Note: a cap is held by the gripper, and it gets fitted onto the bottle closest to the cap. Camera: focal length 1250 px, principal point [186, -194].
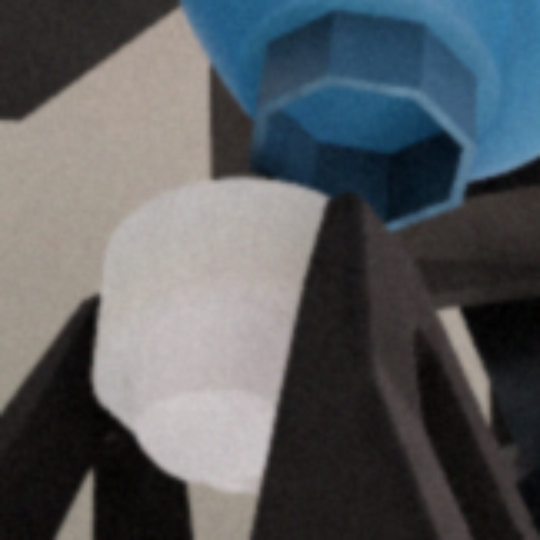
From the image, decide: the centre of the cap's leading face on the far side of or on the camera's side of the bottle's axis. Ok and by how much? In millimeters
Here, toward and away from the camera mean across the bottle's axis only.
Far side, 11.9 mm

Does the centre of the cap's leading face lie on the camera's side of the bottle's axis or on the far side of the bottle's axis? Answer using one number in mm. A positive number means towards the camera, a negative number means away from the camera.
-11.9

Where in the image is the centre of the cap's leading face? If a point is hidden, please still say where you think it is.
[241, 268]

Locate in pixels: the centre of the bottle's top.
[358, 157]

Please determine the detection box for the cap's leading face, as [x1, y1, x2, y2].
[104, 178, 378, 348]

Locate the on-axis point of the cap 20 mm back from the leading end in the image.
[246, 439]

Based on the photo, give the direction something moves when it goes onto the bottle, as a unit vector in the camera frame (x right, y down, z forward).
[0.17, -0.56, 0.81]

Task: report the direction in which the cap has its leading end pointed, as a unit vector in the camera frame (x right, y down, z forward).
[0.01, -0.56, 0.83]

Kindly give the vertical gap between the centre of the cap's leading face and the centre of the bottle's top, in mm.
8.6 mm

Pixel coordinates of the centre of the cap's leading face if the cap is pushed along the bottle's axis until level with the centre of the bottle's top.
[251, 207]

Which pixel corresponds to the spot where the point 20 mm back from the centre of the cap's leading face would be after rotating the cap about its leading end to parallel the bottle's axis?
[214, 436]
